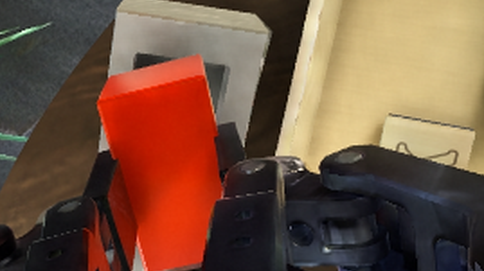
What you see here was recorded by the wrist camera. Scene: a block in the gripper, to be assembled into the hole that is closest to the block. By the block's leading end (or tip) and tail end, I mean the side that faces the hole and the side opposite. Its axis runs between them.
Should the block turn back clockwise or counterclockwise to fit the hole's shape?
clockwise

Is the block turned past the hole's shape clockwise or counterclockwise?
counterclockwise

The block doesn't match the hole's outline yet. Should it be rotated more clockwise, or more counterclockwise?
It should be rotated more clockwise.

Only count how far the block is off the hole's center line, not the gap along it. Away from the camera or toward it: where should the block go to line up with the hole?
Away from it

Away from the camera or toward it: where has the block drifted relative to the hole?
Toward it

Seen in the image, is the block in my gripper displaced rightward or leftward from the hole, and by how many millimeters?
Rightward, 3.0 mm

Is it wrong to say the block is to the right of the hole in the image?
No
